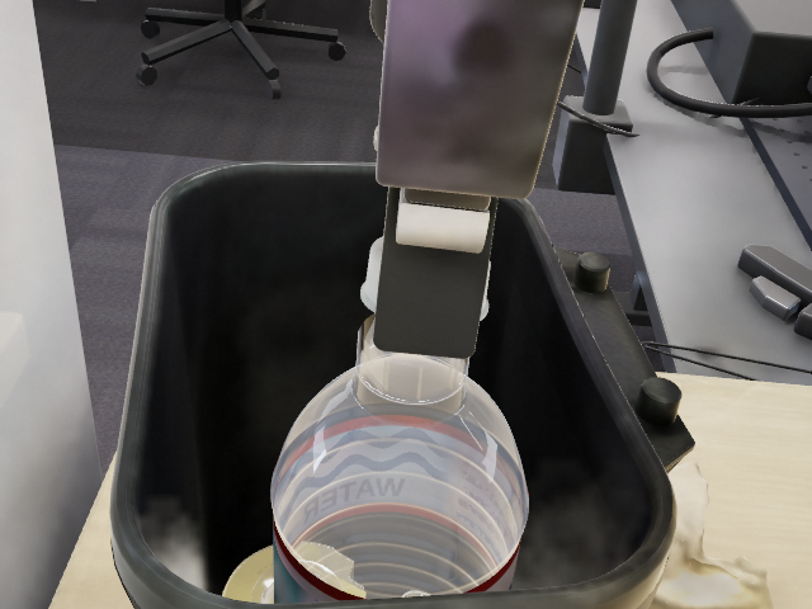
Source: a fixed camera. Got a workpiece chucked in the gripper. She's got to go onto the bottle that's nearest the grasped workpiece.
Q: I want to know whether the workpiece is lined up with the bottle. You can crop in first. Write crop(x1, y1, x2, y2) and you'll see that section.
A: crop(310, 220, 540, 450)
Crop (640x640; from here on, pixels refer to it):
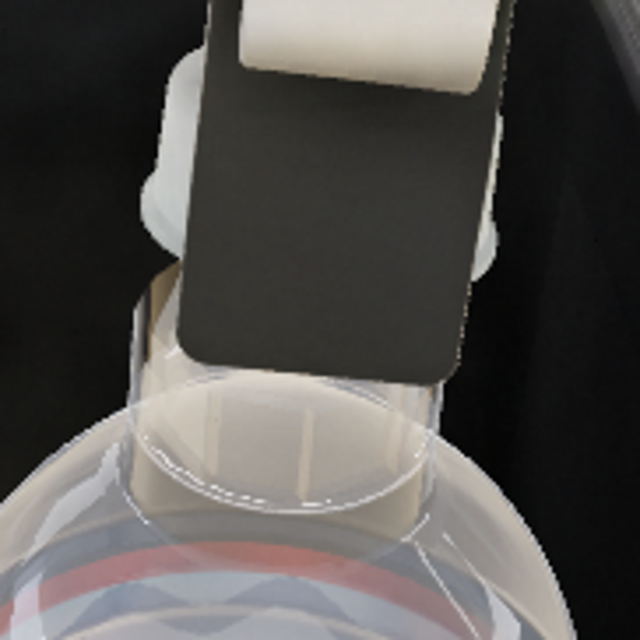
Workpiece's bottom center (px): x=318, y=227
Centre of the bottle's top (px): x=291, y=327
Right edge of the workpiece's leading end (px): x=495, y=250
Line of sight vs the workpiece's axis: 67°
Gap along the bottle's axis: 4 mm
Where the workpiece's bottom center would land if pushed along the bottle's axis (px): x=314, y=262
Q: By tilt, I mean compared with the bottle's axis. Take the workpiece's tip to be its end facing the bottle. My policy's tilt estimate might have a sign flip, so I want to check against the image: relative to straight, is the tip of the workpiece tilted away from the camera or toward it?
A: The tip is tilted toward the camera.
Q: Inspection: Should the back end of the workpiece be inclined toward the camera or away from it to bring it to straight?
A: The back end should be inclined 12° toward the camera.
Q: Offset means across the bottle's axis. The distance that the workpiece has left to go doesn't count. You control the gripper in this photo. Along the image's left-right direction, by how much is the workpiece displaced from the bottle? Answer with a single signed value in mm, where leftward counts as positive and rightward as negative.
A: -1 mm
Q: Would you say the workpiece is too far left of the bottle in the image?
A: No
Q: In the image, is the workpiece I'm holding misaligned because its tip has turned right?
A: No
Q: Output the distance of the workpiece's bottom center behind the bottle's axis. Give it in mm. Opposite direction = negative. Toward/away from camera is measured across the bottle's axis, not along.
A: 9
